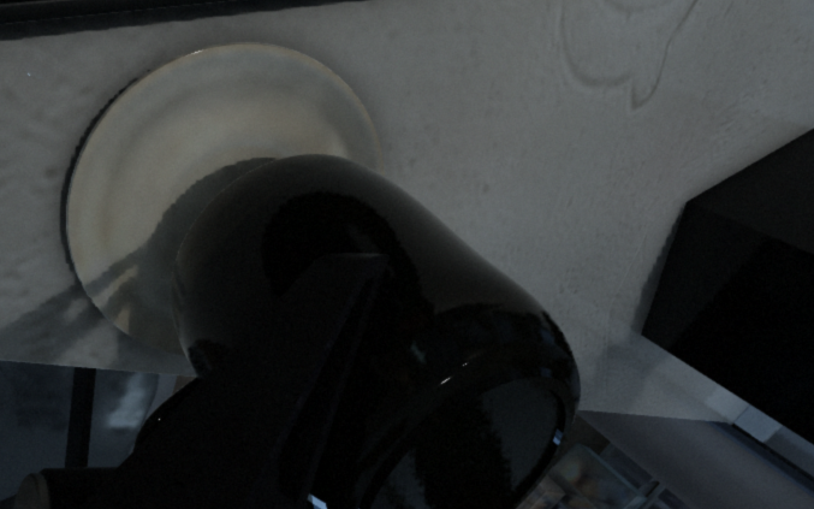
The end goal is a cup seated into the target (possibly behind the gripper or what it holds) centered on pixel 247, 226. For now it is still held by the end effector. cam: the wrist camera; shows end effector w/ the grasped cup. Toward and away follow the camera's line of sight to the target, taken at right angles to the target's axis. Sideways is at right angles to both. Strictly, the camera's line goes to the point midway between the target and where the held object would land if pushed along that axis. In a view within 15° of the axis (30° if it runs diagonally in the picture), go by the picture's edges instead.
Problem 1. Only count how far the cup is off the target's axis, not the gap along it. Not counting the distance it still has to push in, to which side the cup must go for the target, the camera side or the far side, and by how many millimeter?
To the camera side, 15.6 mm.
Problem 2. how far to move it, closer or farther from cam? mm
closer, 15.6 mm
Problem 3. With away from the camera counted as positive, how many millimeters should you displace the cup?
-15.6 mm
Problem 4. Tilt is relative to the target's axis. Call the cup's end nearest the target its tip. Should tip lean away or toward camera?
toward
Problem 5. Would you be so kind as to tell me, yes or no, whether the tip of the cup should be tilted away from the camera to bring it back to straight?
No
